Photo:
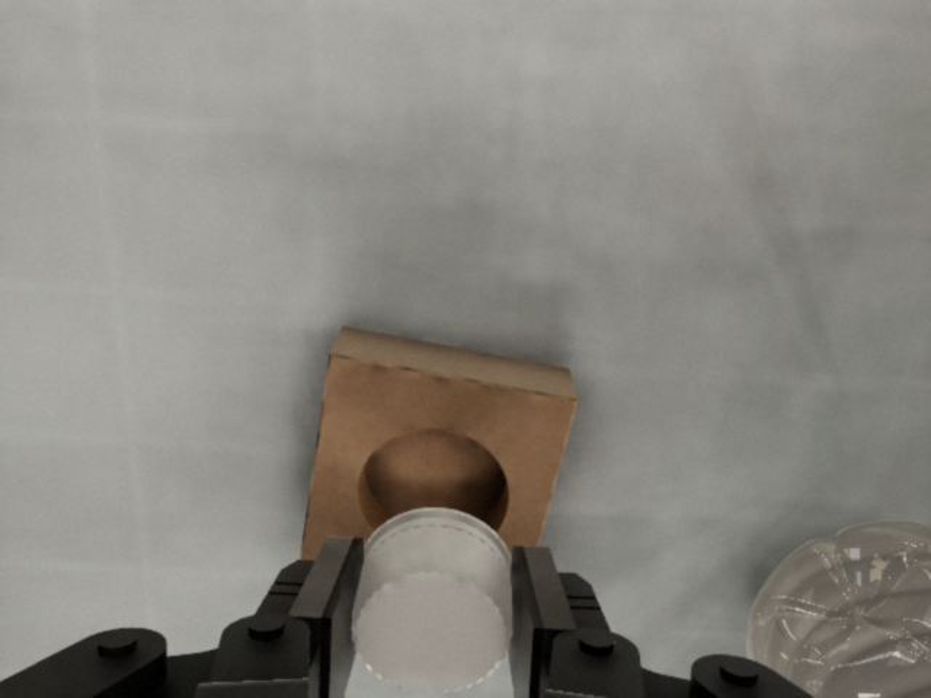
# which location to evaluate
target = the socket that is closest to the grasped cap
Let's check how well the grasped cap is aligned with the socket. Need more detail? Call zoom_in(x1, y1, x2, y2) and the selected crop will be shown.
zoom_in(260, 368, 590, 698)
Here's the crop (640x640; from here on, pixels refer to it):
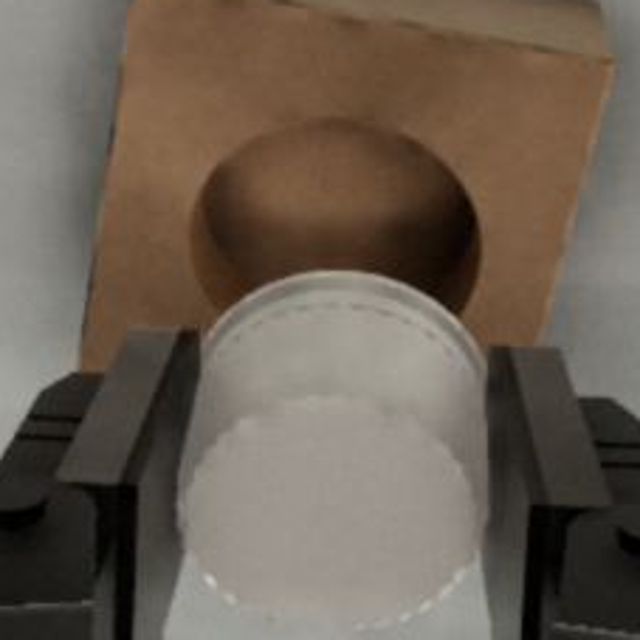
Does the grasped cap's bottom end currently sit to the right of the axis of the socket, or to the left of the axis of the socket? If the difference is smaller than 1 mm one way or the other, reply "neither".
right
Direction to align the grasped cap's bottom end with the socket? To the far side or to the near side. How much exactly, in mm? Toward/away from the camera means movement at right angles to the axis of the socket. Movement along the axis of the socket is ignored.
4 mm to the near side
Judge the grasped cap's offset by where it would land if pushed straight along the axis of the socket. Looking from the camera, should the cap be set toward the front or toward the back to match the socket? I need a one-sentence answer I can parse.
It should be set toward the front.
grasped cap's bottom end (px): [341, 405]
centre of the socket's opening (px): [335, 248]
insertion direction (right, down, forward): [0.01, -0.35, 0.94]
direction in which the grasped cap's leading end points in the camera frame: [0.01, -0.30, 0.96]
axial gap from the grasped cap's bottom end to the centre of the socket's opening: 24 mm
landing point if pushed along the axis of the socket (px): [350, 279]
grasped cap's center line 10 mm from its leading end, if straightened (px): [337, 469]
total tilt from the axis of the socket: 3°
